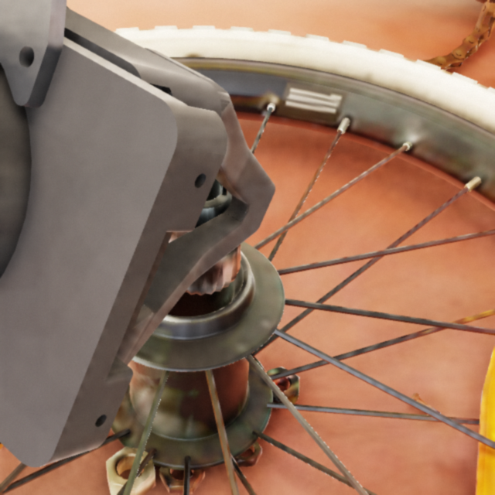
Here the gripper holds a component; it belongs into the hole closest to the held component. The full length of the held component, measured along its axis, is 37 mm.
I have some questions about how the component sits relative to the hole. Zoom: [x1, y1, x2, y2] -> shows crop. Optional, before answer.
[90, 200, 340, 450]
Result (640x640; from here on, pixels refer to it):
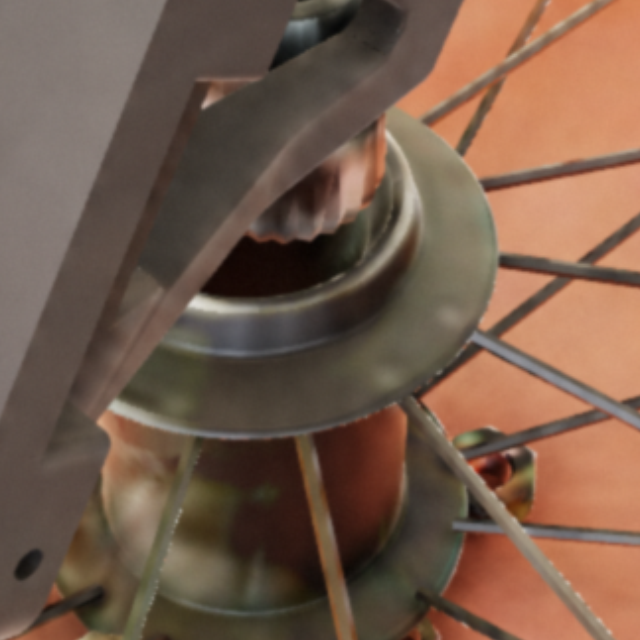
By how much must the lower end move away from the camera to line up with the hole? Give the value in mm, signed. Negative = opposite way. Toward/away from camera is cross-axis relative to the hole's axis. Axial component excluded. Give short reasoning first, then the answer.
Lower end at [280, 178], hole at [249, 185]
Gap along the axis ≈ 2.9 mm
Pushed straight in, it lands at [280, 196]
Its miss has a component of 11.1 px closer to the camera
Scale that way ≈ 6.12 px/mm
Offset = 11.1 / 6.12 = 1.8 mm
So: 1.8
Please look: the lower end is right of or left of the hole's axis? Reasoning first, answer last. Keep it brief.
Lower end at [280, 178], hole at [249, 185]
Gap along the axis ≈ 2.9 mm
Pushed straight in, it lands at [280, 196]
Its miss has a component of 31.3 px right
Scale that way ≈ 8.63 px/mm
Offset = 31.3 / 8.63 = 3.6 mm
So: Right
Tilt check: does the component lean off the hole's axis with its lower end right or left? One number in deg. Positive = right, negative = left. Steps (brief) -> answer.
Lower end at [280, 178]
20 mm back along its center line: [281, 45]
If it were straight, that would be at [280, 47]
The difference has a component of 1.1 px right
At about 9.22 px/mm, that's 1.1 / 9.22 = 0.1 mm
Its tail end leans asin(0.1 / 20) = 0° that way
So: 0
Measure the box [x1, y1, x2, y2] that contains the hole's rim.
[101, 86, 396, 295]
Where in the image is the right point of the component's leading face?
[380, 178]
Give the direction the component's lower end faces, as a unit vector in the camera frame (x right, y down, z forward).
[-0.04, 0.74, 0.67]
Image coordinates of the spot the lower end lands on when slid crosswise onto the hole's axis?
[249, 167]
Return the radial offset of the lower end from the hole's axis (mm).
4.1
